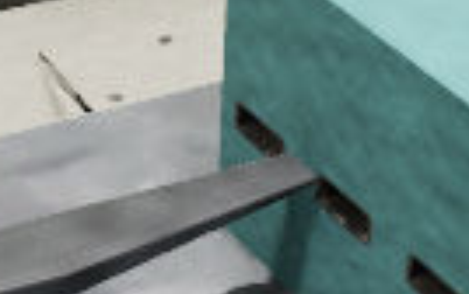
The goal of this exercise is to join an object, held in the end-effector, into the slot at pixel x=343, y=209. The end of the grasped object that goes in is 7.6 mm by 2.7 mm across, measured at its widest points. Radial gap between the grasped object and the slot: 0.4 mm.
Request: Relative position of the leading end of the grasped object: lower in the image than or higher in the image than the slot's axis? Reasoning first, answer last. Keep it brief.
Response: Leading end at (304, 167), slot at (343, 209)
Gap along the axis ≈ 0.7 mm
Pushed straight in, it lands at (309, 165)
Its miss has a component of 52.4 px up in the image
Scale that way ≈ 9.73 px/mm
Offset = 52.4 / 9.73 = 5.4 mm
Answer: higher

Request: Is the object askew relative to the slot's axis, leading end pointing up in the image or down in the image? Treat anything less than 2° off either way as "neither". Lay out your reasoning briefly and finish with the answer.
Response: Leading end at (304, 167)
20 mm back along its center line: (137, 226)
If it were straight, that would be at (136, 226)
The difference has a component of 0.6 px down in the image
At about 10.33 px/mm, that's 0.6 / 10.33 = 0.1 mm
Its back end leans asin(0.1 / 20) = 0° that way
Answer: neither

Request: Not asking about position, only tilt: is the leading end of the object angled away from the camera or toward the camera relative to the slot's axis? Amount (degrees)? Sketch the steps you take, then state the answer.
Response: If it were straight, the object would be seen about 60° from end-on
It's seen about 59° from end-on
Its back end leans 60 - 59 = 1° toward the camera, so its leading end points away from the camera
Answer: away, 1°

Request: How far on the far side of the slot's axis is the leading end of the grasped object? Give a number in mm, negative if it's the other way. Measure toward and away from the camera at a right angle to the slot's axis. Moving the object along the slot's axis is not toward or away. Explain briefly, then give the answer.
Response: Leading end at (304, 167), slot at (343, 209)
Gap along the axis ≈ 0.7 mm
Pushed straight in, it lands at (309, 165)
Its miss has a component of 17.1 px away from the camera
Scale that way ≈ 4.98 px/mm
Offset = 17.1 / 4.98 = 3.4 mm
Answer: 3.4
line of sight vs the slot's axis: 59°
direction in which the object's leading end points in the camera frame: [0.81, -0.32, 0.50]
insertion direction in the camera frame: [0.81, -0.32, 0.49]
